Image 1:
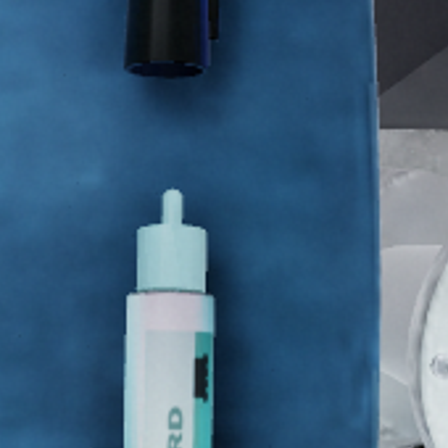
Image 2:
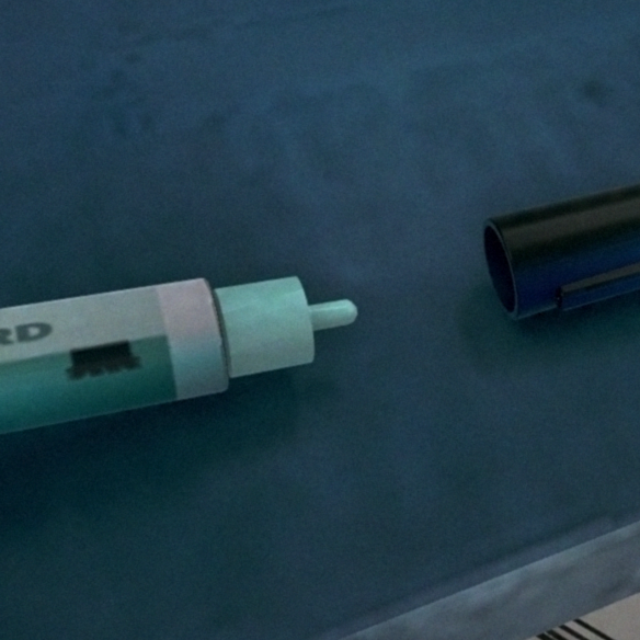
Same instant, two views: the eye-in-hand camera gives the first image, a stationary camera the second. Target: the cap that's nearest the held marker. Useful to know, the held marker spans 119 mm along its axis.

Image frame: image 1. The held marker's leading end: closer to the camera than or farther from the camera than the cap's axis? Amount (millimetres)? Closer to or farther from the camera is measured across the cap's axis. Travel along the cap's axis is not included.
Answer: 2 mm closer
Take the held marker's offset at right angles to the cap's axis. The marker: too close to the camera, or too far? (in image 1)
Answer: Too close
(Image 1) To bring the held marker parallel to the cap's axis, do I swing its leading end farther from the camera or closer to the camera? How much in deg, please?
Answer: 9° closer
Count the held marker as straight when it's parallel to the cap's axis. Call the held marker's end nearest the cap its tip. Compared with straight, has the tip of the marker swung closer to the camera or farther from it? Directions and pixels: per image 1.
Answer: farther
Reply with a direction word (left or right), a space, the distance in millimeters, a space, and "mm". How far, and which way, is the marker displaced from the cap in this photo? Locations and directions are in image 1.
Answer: right 2 mm
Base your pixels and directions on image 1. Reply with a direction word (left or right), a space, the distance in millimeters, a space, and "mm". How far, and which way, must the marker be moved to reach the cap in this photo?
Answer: left 2 mm
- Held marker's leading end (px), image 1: (173, 189)
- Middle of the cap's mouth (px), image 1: (166, 70)
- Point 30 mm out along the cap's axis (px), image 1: (163, 227)
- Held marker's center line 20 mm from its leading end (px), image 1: (171, 296)
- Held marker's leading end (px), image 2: (356, 310)
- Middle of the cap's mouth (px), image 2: (499, 269)
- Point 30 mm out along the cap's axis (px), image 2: (307, 322)
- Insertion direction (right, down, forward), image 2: [0.92, -0.28, 0.27]
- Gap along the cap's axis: 23 mm
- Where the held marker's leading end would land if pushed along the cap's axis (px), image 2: (503, 269)
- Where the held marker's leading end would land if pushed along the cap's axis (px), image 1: (175, 68)
